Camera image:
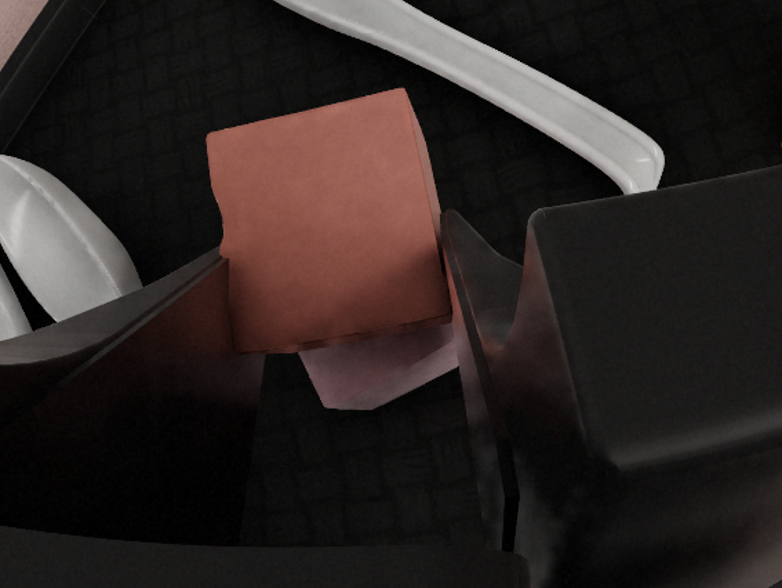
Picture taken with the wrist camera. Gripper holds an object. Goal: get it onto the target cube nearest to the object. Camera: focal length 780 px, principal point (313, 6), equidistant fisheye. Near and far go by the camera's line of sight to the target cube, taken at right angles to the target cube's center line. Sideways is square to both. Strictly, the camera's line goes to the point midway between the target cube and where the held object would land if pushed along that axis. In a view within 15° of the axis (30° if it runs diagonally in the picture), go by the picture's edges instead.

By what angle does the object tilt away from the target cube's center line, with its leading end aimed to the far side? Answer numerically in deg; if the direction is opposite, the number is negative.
8

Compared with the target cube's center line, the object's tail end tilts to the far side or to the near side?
Near side

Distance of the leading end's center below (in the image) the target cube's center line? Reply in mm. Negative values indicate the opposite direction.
-8.3

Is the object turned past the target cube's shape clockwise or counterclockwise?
clockwise

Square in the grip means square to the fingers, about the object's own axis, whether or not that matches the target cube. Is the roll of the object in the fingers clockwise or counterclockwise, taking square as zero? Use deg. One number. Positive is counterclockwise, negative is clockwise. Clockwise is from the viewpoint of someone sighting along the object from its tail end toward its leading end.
6

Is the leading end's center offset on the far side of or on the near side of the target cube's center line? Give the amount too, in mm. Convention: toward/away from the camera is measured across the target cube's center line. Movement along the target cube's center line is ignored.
Far side, 3.5 mm

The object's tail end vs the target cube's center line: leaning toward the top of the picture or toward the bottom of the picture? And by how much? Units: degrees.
Down, 1°

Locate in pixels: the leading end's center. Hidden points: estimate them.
(357, 245)

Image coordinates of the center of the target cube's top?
(361, 296)

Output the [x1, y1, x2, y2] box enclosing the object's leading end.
[259, 135, 463, 353]

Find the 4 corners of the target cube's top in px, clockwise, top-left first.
(255, 263), (400, 181), (480, 328), (320, 411)

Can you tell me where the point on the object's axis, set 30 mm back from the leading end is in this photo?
(321, 221)

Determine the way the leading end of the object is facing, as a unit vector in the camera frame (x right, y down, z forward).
[0.24, 0.41, 0.88]

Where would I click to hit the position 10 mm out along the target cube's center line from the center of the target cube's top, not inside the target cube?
(345, 289)

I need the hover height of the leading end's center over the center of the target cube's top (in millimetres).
6.7 mm

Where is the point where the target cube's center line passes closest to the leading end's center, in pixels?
(351, 291)

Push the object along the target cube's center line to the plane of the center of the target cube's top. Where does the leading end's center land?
(367, 251)

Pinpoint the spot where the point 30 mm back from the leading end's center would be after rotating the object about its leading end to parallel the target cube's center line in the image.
(299, 207)
